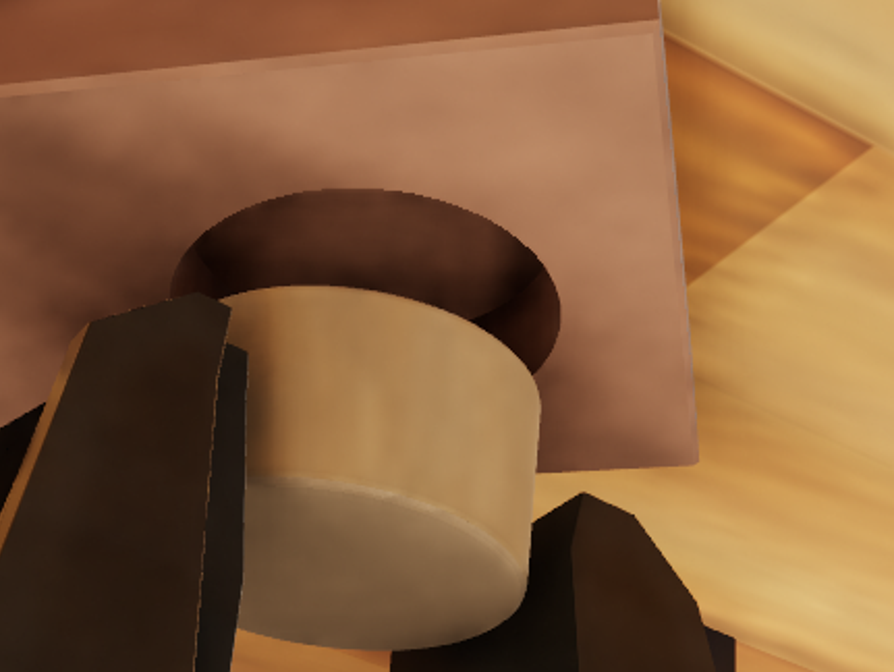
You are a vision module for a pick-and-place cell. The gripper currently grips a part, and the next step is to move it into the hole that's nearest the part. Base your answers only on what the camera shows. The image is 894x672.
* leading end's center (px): (348, 384)
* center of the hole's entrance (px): (363, 316)
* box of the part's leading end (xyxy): [160, 281, 541, 473]
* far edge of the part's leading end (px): (344, 470)
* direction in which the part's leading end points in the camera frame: [0.13, -0.83, 0.54]
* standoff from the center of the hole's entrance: 4 mm
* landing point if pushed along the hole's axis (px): (351, 340)

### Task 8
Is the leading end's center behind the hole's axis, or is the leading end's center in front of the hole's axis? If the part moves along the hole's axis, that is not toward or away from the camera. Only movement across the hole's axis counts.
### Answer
behind

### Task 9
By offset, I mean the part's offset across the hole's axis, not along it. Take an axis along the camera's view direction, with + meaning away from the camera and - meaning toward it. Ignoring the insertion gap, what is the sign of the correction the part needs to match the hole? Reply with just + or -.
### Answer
-

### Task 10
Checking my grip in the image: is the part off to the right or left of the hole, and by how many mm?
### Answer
Left, 1 mm

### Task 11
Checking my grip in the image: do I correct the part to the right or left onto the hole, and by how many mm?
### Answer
Right, 1 mm

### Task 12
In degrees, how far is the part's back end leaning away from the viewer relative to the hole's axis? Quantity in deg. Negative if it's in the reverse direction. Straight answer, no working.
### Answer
6

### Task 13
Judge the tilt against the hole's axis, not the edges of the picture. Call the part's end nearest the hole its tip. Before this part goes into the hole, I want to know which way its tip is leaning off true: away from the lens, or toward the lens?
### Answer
Toward the lens

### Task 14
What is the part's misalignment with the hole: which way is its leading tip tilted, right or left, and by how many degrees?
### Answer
Right, 4 degrees

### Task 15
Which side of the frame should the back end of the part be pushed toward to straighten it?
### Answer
Right
